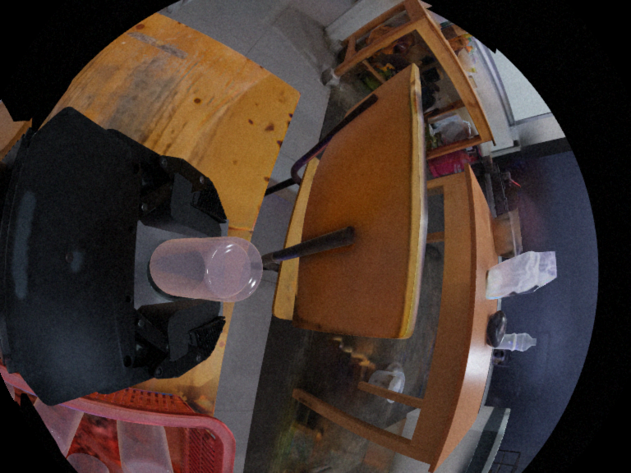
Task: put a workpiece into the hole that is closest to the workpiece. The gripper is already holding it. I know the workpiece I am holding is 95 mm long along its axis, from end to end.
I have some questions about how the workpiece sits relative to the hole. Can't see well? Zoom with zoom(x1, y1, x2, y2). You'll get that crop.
zoom(120, 180, 270, 330)
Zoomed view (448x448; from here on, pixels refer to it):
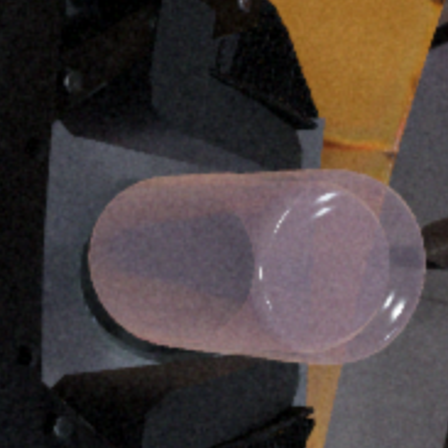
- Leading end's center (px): (177, 261)
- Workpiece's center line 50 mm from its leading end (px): (254, 266)
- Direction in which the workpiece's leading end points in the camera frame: [-0.86, 0.07, 0.51]
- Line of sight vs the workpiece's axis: 26 degrees

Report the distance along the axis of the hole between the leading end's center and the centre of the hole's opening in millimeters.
Hard to tell from nearly end-on: about 5 to 32 mm. A side view would help.
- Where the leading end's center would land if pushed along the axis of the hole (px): (173, 261)

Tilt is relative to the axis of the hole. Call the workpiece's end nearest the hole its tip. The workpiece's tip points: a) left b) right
a

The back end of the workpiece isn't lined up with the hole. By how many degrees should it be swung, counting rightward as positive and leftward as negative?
-19°

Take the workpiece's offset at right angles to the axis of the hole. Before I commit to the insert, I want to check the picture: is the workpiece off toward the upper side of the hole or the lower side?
It's off toward the upper side in the picture.

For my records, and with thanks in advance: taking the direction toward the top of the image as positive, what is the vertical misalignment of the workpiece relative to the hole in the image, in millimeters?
+6.3 mm
